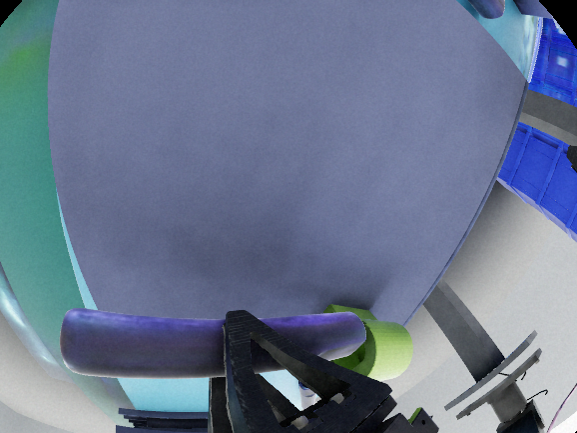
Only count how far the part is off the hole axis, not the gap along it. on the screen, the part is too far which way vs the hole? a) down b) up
b
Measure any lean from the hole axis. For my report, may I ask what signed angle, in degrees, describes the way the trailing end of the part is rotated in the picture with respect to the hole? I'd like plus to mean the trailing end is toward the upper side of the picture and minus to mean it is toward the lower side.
-10°
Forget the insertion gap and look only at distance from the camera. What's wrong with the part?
Too close to the camera.
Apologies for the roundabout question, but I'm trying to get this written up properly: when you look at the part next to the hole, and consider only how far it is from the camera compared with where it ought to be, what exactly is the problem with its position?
It's too close to the camera
